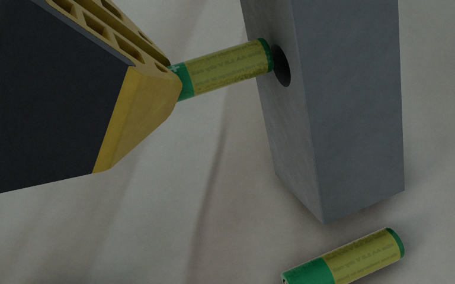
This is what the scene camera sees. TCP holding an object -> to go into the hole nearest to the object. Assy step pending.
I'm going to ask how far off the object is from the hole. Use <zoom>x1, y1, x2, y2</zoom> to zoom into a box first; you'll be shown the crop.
<zoom>140, 0, 330, 190</zoom>
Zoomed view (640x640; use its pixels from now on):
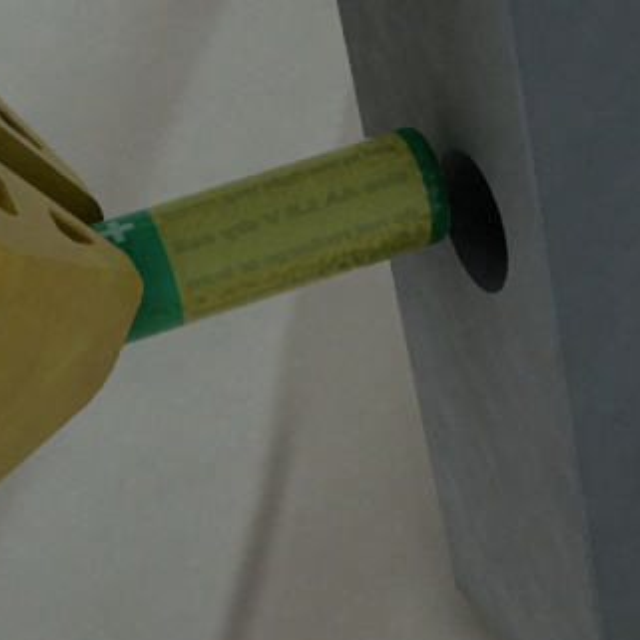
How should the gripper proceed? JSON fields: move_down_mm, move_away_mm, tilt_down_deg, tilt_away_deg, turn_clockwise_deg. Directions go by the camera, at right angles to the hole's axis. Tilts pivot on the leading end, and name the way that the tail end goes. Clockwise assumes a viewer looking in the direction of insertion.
{"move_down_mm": 5.7, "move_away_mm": -3.2, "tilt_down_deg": 1, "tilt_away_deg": -2, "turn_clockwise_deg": 0}
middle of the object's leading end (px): (431, 182)
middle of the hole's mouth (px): (472, 221)
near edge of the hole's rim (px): (500, 213)
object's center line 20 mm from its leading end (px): (267, 234)
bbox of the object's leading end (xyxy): [407, 123, 456, 239]
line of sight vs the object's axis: 72 degrees
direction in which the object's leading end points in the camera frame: [0.93, -0.33, 0.17]
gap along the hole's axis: 2.0 mm
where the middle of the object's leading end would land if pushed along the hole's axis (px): (447, 176)
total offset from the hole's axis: 6.5 mm
